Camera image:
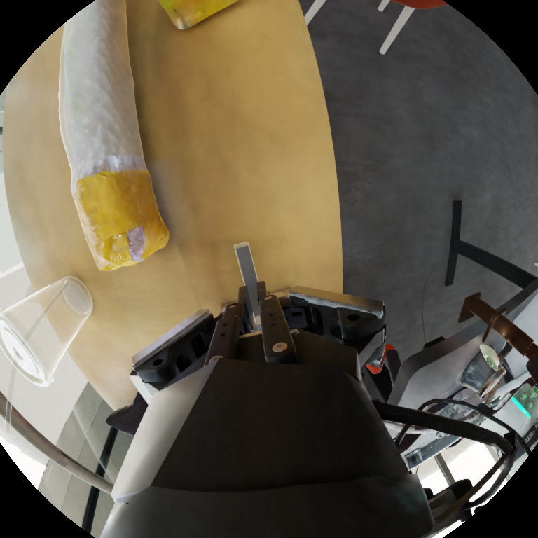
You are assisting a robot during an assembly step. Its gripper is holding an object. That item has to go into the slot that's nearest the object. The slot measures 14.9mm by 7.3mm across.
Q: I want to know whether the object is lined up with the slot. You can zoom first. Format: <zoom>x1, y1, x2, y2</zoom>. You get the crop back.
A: <zoom>220, 250, 320, 350</zoom>
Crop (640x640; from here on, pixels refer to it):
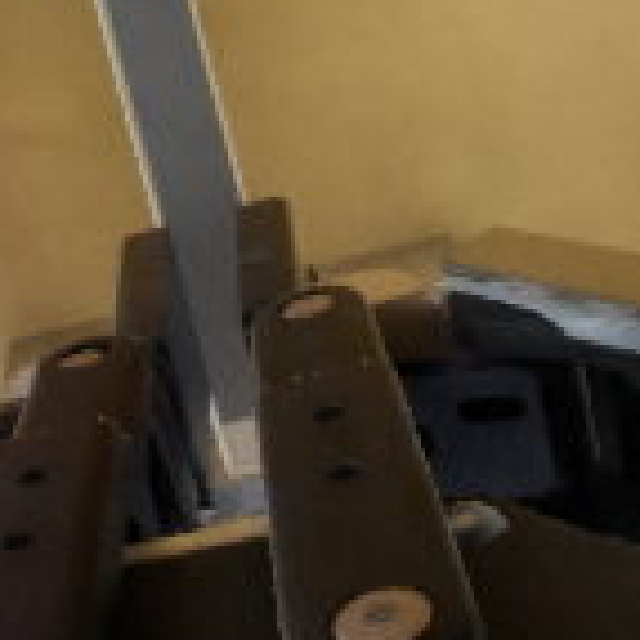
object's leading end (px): [271, 464]
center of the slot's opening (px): [251, 495]
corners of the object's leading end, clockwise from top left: [230, 468], [313, 448], [314, 460], [229, 480]
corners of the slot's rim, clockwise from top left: [197, 491], [303, 466], [308, 498], [199, 524]
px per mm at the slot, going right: 7.4
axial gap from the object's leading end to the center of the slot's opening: 4 mm
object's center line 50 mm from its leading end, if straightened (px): [169, 129]
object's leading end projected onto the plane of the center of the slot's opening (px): [278, 484]

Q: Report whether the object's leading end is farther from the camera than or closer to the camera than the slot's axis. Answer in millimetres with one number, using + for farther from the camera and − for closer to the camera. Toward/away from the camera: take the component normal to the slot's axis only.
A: 0

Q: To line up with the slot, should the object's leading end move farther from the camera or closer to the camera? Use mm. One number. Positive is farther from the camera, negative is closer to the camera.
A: 0

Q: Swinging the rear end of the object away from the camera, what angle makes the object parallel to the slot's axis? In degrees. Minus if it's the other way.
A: -13
